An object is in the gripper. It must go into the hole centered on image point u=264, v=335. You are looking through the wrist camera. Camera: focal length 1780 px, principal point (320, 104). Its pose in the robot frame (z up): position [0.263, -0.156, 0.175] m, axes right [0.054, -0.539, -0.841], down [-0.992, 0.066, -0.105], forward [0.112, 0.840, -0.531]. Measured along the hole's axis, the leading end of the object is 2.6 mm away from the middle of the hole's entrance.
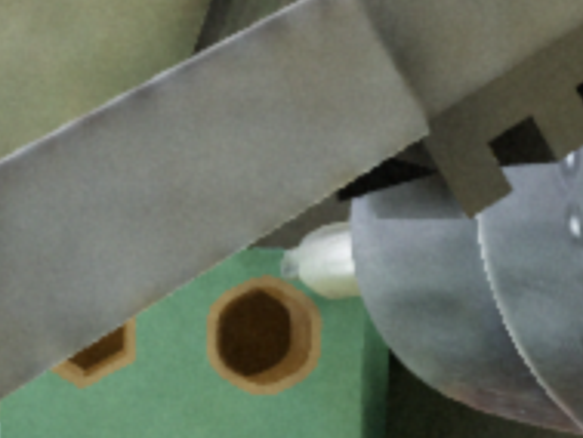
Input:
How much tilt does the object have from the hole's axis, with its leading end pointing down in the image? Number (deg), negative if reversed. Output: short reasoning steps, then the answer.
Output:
Leading end at (284, 268)
50 mm back along its center line: (424, 245)
If it were straight, that would be at (327, 261)
The difference has a component of 16.9 px up in the image
At about 8.69 px/mm, that's 16.9 / 8.69 = 1.9 mm
Its rear end leans asin(1.9 / 50) = 2° that way, so its leading end points down in the image
Final answer: 2
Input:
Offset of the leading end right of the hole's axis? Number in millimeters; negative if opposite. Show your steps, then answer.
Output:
Leading end at (284, 268), hole at (264, 335)
Gap along the axis ≈ 2.6 mm
Pushed straight in, it lands at (282, 268)
Its miss has a component of 18.2 px right
Scale that way ≈ 6.95 px/mm
Offset = 18.2 / 6.95 = 2.6 mm
Final answer: 2.6
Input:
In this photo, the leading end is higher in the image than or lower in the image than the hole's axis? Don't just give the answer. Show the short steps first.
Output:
Leading end at (284, 268), hole at (264, 335)
Gap along the axis ≈ 2.6 mm
Pushed straight in, it lands at (282, 268)
Its miss has a component of 67.0 px up in the image
Scale that way ≈ 7.02 px/mm
Offset = 67.0 / 7.02 = 9.5 mm
Final answer: higher
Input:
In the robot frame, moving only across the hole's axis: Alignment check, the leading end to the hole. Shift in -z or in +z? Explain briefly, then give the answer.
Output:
Move right ≈ -2.6 mm, along [0.05, -0.43, -0.90]
Move down in the image ≈ 9.6 mm, along [-1.00, -0.02, -0.05]
z: -2.6 × -0.9 + 9.6 × -0.05 = 1.9 mm
Final answer: +z
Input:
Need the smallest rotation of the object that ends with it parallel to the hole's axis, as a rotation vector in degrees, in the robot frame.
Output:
[-13, -1, -3]
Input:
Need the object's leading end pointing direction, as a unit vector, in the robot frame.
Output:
[-0.05, 0.97, -0.22]
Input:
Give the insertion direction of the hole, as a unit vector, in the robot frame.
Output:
[0.00, 0.90, -0.43]
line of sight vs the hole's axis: 5°
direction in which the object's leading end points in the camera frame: [-0.35, 0.14, 0.93]
